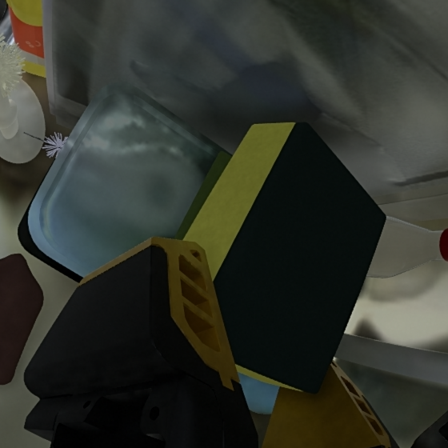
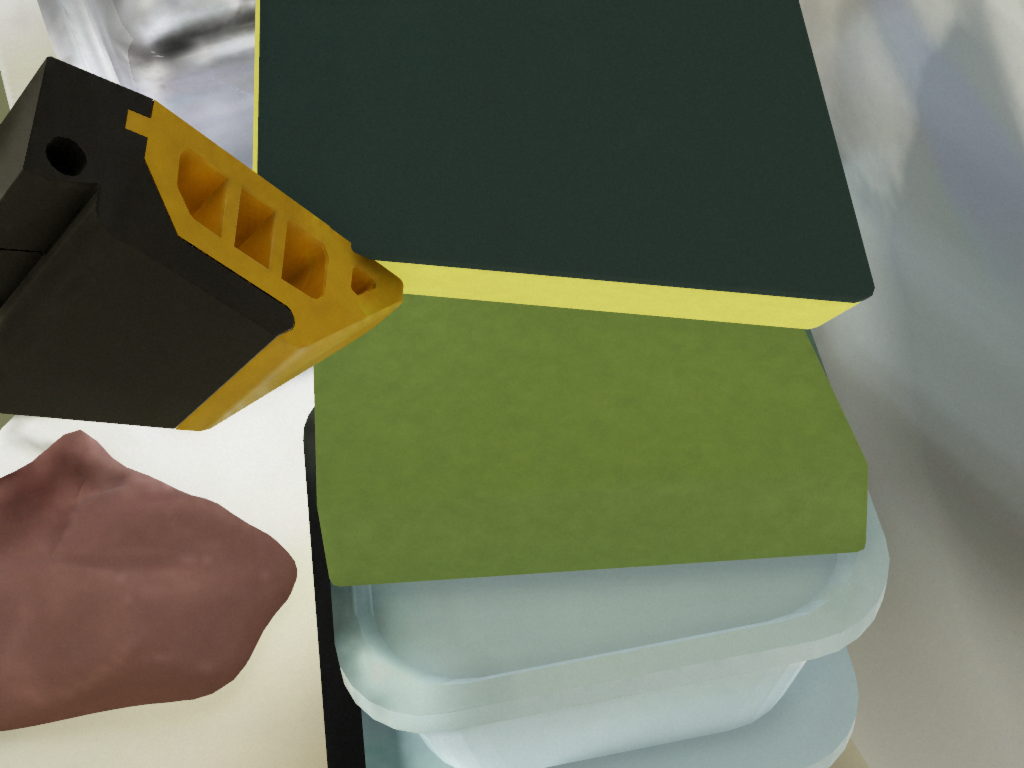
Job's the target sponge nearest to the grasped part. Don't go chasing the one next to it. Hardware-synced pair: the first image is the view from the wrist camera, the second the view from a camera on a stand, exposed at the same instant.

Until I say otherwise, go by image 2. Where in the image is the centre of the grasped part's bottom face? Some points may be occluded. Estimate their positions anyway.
[524, 153]

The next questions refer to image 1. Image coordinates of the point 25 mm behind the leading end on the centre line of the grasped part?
[307, 259]

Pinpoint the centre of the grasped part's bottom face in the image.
[264, 257]

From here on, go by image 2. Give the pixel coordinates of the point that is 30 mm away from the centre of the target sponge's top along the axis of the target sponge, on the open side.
[559, 257]

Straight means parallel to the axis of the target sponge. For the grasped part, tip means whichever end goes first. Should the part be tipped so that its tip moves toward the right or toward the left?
Its tip should move toward the right.

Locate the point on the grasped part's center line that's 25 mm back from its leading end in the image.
[536, 65]

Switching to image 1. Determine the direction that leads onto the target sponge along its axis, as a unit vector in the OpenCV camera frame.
[-0.55, 0.17, 0.82]

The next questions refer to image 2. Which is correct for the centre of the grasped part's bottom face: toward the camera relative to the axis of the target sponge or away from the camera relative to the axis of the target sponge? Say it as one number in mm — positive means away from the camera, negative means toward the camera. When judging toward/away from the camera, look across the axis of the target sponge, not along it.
9.4

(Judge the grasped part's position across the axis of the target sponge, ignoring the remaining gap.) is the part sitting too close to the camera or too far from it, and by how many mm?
too far from the camera, 9.4 mm

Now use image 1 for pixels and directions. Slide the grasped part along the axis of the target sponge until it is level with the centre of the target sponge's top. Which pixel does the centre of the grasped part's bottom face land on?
[222, 254]

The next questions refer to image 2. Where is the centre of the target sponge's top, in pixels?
[564, 362]

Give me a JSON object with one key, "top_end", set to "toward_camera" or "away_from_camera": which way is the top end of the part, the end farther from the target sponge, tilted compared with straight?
{"top_end": "toward_camera"}

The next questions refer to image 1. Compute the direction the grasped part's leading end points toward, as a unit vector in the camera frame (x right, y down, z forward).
[-0.74, 0.13, 0.66]

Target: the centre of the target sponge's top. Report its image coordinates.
[239, 255]

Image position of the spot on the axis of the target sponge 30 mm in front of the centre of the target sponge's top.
[265, 256]

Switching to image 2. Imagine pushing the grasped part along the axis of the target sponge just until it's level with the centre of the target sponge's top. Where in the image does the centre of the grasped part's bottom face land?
[535, 332]
